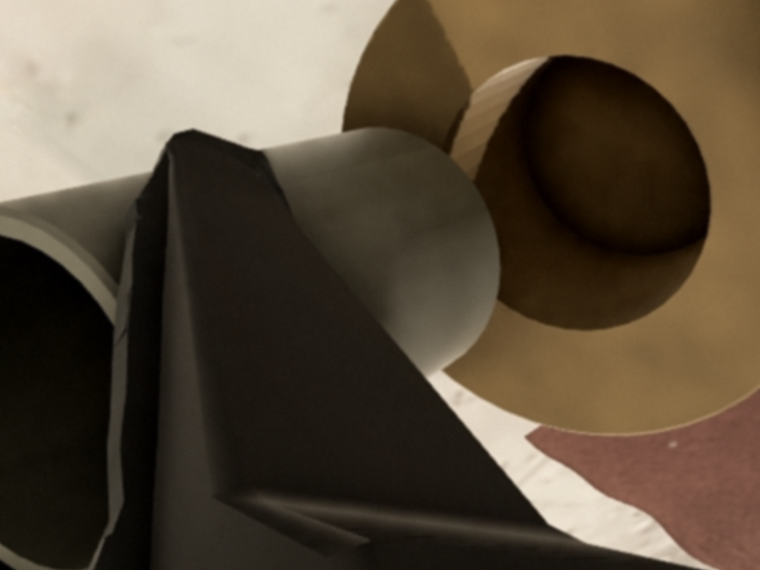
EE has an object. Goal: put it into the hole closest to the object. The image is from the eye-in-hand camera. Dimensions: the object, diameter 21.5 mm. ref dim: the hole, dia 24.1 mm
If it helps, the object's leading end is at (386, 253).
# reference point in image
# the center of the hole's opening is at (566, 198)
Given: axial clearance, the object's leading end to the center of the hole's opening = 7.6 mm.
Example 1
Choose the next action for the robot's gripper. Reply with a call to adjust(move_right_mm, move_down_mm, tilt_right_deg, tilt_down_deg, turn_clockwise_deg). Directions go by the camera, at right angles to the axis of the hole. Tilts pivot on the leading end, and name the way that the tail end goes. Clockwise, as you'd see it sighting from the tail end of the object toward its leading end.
adjust(13.3, -4.5, 3, 5, 0)
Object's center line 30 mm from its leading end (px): (129, 361)
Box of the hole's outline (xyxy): [438, 55, 710, 329]
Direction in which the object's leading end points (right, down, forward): [0.47, -0.22, 0.85]
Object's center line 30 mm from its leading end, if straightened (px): (150, 408)
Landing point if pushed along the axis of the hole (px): (426, 227)
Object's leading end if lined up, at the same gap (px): (535, 224)
